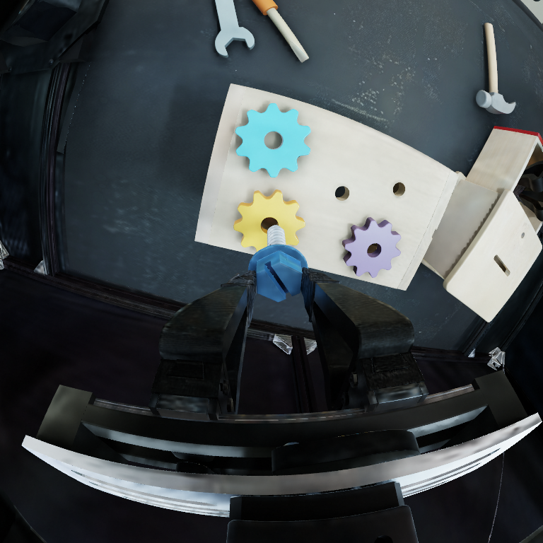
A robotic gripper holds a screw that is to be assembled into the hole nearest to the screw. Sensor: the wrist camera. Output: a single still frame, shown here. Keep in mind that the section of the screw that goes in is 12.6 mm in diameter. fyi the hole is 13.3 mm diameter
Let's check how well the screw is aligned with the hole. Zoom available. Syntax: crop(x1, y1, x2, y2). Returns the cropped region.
crop(240, 180, 340, 280)
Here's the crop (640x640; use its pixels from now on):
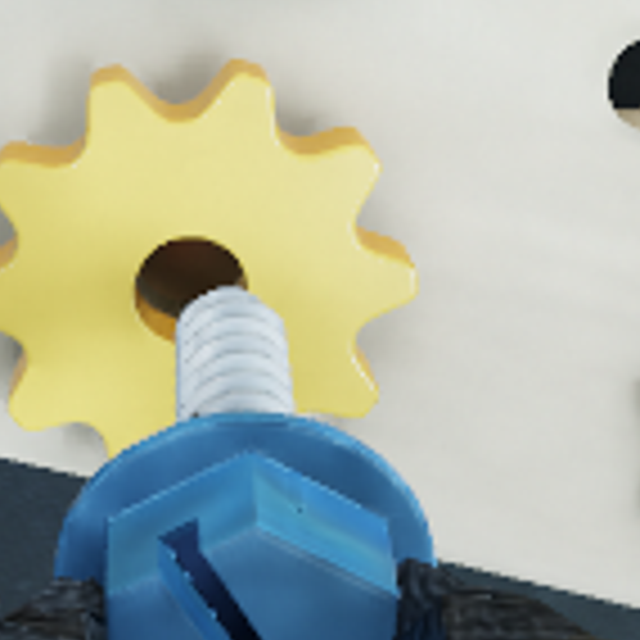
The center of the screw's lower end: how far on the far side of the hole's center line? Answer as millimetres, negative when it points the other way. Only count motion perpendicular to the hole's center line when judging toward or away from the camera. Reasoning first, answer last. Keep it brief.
Leading end at (224, 330), hole at (190, 291)
Gap along the axis ≈ 8.7 mm
Pushed straight in, it lands at (219, 304)
Its miss has a component of 16.8 px farther from the camera
Scale that way ≈ 8.07 px/mm
Offset = 16.8 / 8.07 = 2.1 mm
Answer: 2.1
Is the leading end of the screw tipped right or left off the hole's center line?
Right
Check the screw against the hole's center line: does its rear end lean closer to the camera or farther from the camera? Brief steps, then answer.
Leading end at (224, 330)
50 mm back along its center line: (239, 598)
If it were straight, that would be at (257, 535)
The difference has a component of 62.3 px farther from the camera
At about 10.15 px/mm, that's 62.3 / 10.15 = 6.1 mm
Its rear end leans asin(6.1 / 50) = 7° that way, so its leading end points closer to the camera
Answer: Farther
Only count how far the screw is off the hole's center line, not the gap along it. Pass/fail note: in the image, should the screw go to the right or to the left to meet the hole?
To the left
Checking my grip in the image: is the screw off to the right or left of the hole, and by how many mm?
Right, 3.2 mm
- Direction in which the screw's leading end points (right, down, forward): [-0.02, -0.59, 0.81]
